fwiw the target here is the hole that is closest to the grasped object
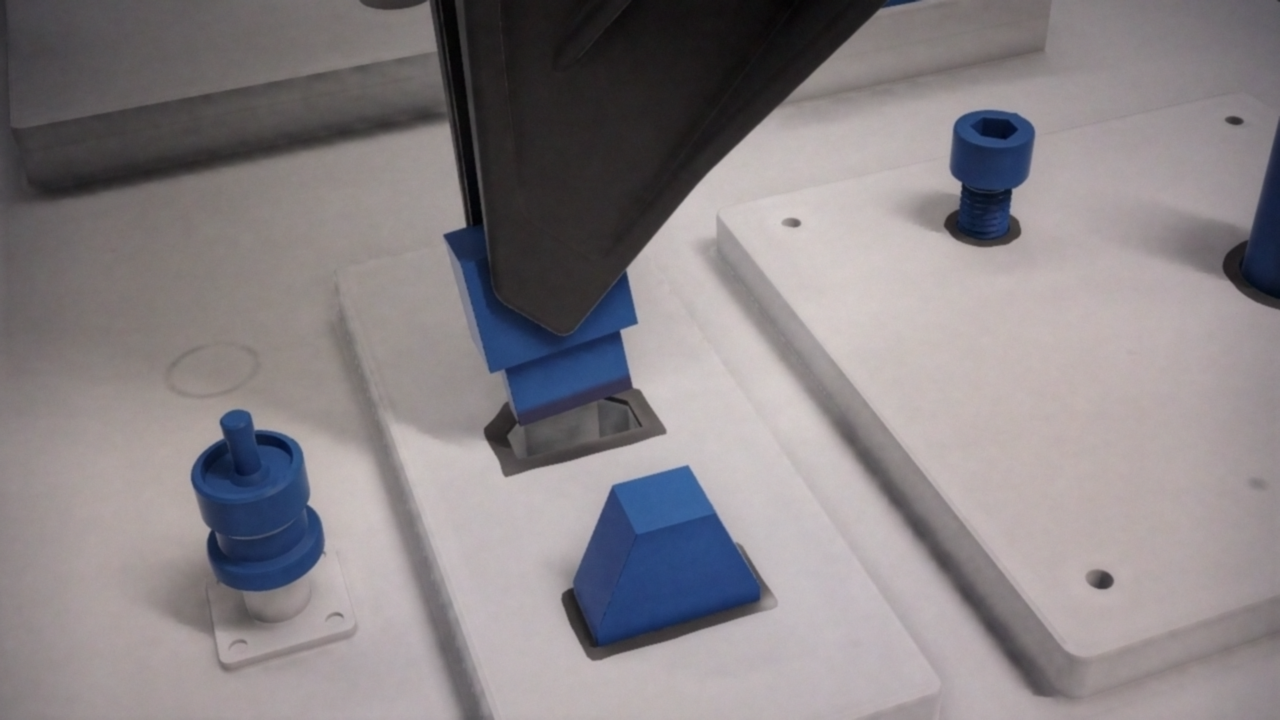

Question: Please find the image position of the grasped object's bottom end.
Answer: (569,395)
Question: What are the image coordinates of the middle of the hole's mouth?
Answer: (570,422)
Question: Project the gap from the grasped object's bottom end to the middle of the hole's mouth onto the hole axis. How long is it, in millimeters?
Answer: 4.8 mm
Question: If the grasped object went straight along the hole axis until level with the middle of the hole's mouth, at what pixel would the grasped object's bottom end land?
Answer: (571,421)
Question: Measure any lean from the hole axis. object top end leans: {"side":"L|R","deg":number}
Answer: {"side":"L","deg":8.1}
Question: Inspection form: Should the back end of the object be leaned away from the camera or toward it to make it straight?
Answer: The back end should be leaned 9.1° toward the camera.
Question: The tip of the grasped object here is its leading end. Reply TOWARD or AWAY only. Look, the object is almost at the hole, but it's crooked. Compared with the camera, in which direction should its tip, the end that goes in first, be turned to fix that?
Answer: AWAY
